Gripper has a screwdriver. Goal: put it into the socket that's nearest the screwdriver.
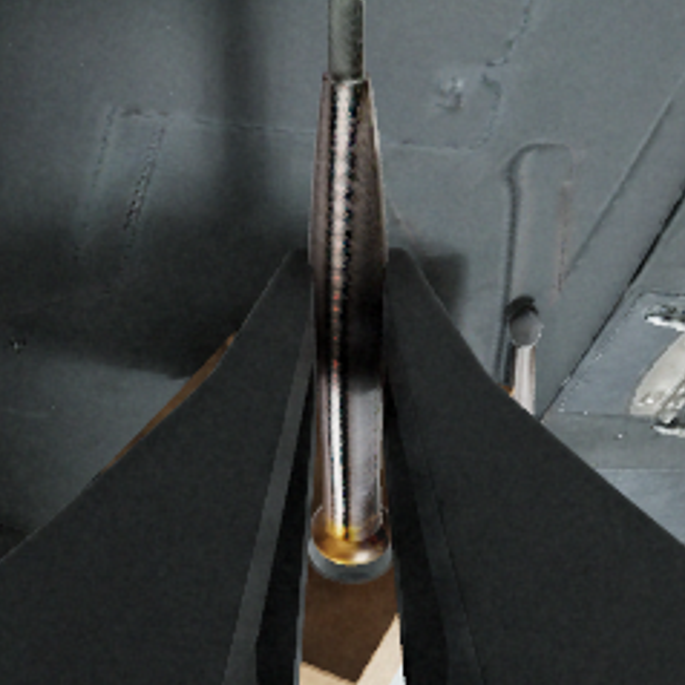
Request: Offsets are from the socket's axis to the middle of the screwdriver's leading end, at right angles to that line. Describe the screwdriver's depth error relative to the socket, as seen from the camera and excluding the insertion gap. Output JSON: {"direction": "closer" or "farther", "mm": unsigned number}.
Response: {"direction": "closer", "mm": 1.5}

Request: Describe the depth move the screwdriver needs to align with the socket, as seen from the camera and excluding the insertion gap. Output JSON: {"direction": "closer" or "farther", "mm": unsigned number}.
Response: {"direction": "farther", "mm": 1.5}
